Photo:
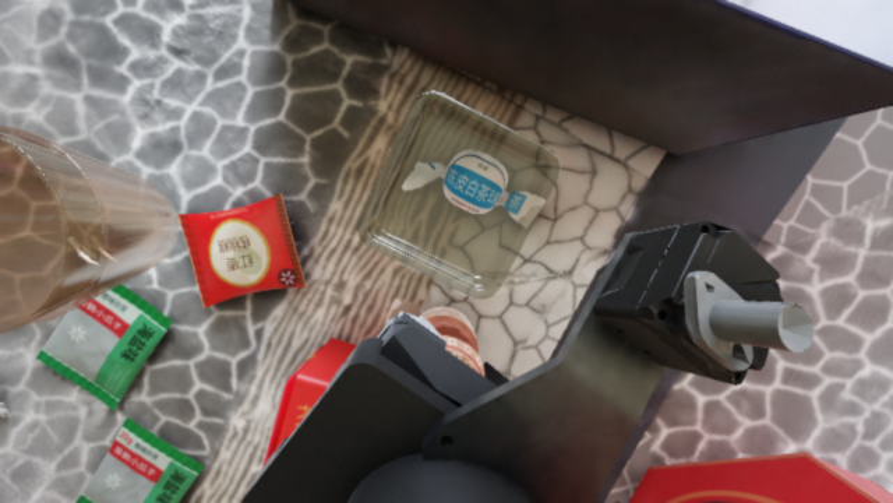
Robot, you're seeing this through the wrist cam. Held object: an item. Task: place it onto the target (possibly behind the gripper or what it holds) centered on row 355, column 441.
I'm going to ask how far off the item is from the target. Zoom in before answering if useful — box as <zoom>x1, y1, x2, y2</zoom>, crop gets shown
<zoom>350, 250, 520, 420</zoom>
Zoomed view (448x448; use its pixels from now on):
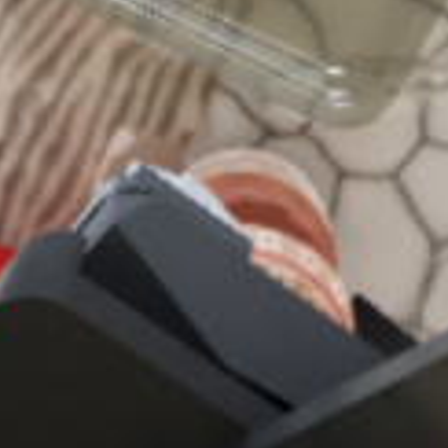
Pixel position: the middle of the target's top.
x=240, y=278
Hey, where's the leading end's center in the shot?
x=241, y=317
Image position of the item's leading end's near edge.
x=242, y=223
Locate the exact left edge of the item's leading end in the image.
x=131, y=305
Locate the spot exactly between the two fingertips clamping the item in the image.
x=259, y=258
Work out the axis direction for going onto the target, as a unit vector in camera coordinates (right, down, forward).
[0.01, -0.12, 0.99]
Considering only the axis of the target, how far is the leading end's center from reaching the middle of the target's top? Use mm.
22.7 mm
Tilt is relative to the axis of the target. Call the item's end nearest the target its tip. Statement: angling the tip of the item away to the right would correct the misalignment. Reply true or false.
false
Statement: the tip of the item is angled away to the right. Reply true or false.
true
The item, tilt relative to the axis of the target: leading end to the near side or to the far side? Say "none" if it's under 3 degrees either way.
Near side
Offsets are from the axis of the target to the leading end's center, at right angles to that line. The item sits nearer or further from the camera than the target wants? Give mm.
Nearer, 1.6 mm.
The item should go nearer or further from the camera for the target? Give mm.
Further, 1.6 mm.
